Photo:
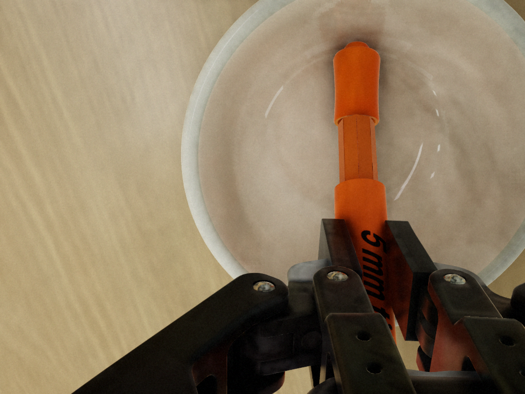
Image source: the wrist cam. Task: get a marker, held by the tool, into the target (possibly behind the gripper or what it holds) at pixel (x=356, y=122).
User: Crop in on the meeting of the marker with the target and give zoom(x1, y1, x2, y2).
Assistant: zoom(250, 60, 450, 260)
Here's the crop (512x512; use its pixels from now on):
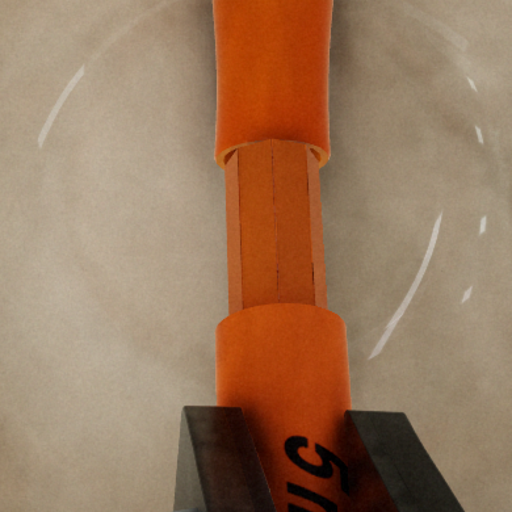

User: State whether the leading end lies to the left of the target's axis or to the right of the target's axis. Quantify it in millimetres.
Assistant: 0.1 mm left

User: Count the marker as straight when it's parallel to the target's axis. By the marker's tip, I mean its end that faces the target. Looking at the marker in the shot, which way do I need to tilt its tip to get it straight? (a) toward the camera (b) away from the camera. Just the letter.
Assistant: a

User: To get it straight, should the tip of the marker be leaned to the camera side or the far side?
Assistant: Lean it 12° to the camera side.

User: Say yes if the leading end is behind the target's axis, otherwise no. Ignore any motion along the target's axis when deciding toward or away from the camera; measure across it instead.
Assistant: no

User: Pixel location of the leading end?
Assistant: (271,164)

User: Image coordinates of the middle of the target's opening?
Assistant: (271,159)

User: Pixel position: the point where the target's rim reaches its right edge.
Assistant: (321,158)

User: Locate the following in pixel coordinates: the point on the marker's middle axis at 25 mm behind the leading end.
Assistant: (278,318)

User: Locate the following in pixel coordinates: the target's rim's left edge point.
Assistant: (222,160)

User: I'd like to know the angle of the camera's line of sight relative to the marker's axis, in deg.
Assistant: 58

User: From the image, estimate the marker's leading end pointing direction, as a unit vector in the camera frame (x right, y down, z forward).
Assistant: [0.04, -0.91, 0.41]

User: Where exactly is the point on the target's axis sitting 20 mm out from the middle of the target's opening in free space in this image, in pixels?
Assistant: (271,285)

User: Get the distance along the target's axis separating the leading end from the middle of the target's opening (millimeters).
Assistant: 4.4

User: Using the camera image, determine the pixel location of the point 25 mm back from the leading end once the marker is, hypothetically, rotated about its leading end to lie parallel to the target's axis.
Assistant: (270,330)

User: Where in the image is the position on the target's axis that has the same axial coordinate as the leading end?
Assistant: (271,186)

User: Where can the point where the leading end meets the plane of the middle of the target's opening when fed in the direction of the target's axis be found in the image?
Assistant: (271,136)
